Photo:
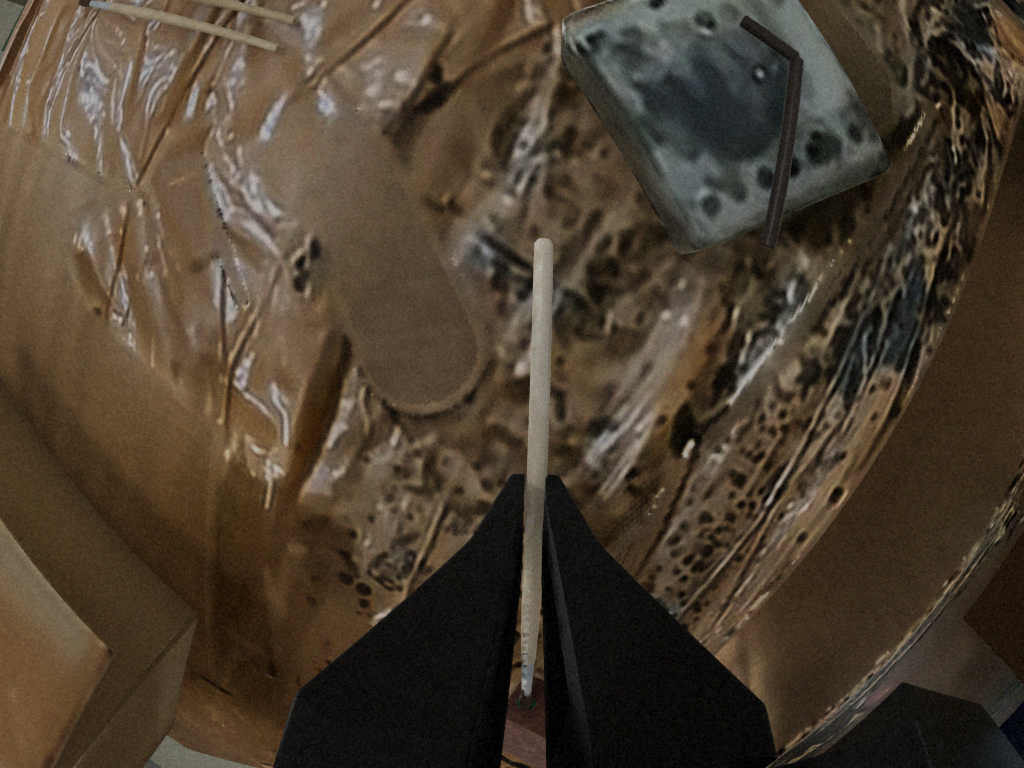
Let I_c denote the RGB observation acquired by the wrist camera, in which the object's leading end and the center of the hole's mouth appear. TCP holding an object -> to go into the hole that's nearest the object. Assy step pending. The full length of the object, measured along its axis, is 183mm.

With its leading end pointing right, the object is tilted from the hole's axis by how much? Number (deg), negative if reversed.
1
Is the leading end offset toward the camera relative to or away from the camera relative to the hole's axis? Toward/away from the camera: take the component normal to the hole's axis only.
Toward
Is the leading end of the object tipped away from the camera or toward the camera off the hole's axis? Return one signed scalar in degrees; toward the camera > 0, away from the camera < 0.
-2
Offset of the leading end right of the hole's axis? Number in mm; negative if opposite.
-0.2
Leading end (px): (525, 706)
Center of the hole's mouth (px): (526, 702)
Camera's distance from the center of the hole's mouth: 21.7 cm
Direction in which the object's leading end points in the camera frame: [0.00, 0.88, 0.47]
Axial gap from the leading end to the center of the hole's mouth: 1.5 mm
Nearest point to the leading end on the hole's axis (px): (526, 701)
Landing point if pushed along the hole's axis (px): (525, 708)
